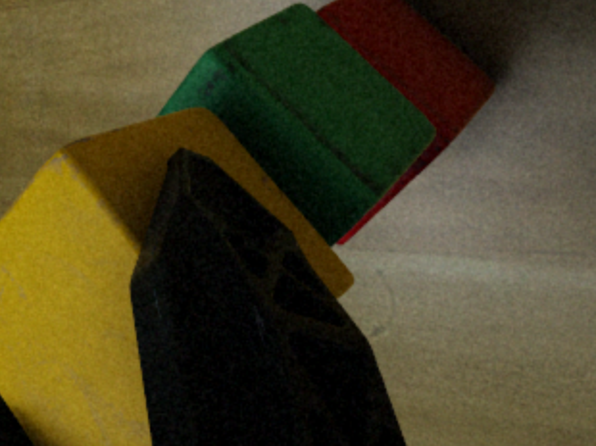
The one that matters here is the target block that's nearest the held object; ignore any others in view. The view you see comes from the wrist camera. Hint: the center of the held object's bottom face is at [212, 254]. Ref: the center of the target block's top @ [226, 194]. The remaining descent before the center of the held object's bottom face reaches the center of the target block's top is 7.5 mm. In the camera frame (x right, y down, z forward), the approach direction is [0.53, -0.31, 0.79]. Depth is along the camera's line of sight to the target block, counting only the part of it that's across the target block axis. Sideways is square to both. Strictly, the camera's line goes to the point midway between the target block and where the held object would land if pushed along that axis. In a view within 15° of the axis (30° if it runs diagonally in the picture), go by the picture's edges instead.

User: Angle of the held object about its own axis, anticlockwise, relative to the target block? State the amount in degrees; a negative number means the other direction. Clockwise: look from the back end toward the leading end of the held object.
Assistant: -1

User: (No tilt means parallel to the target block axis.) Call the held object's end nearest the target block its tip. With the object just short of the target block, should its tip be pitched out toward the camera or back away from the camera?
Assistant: Out toward the camera

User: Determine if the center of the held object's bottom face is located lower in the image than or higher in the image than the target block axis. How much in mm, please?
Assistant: 6.9 mm lower

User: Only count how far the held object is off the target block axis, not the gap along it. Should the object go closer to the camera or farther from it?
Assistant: Closer

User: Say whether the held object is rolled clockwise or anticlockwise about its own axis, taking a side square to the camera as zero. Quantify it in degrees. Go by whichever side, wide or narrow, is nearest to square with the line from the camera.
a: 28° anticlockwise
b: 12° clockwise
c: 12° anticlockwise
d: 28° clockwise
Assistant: c
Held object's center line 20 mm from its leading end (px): [149, 290]
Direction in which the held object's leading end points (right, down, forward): [0.53, -0.14, 0.83]
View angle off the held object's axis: 36°
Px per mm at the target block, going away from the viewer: 4.2
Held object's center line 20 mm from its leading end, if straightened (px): [149, 309]
